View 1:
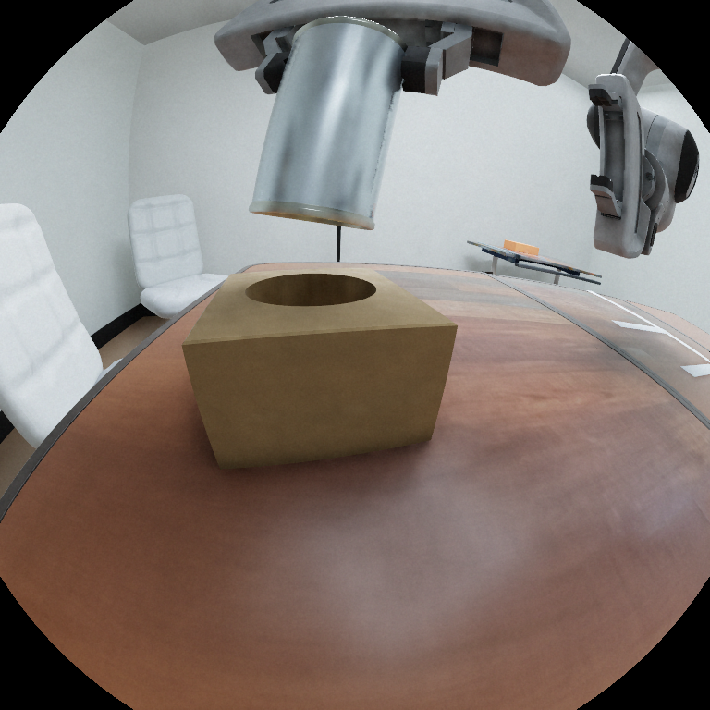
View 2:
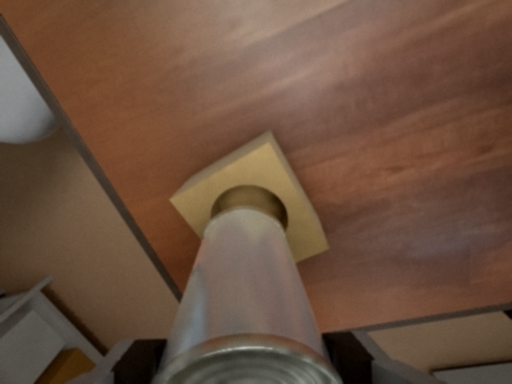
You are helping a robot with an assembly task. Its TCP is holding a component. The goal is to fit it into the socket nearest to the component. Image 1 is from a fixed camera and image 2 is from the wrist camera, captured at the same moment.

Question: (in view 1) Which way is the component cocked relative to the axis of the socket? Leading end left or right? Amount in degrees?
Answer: left, 9°
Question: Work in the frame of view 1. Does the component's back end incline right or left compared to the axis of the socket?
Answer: right
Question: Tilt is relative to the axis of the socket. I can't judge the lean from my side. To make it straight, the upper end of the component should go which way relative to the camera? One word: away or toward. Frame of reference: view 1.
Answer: toward
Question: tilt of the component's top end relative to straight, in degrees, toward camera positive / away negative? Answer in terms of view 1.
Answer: -3°
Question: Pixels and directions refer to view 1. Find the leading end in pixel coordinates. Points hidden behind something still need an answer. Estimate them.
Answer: (311, 219)
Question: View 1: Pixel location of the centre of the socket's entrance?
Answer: (310, 286)
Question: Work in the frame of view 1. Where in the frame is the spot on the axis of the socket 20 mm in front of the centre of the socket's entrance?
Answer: (310, 241)
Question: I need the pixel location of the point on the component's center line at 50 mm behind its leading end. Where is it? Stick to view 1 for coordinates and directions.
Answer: (333, 114)
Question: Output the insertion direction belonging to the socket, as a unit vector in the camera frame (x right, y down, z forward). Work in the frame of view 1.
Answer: [-0.04, 0.89, 0.46]
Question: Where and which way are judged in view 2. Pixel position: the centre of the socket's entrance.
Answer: (249, 220)
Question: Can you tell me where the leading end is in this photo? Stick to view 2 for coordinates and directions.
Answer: (244, 245)
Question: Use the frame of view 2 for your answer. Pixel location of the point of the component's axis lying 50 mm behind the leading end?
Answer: (245, 307)
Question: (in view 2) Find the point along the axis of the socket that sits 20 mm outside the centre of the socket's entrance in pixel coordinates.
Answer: (246, 236)
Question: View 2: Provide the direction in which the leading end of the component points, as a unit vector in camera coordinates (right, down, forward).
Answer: [-0.05, -0.30, 0.95]
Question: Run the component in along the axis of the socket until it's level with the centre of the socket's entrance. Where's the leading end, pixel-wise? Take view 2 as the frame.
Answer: (249, 220)
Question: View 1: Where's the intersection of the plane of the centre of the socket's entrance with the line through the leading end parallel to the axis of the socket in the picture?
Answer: (310, 286)
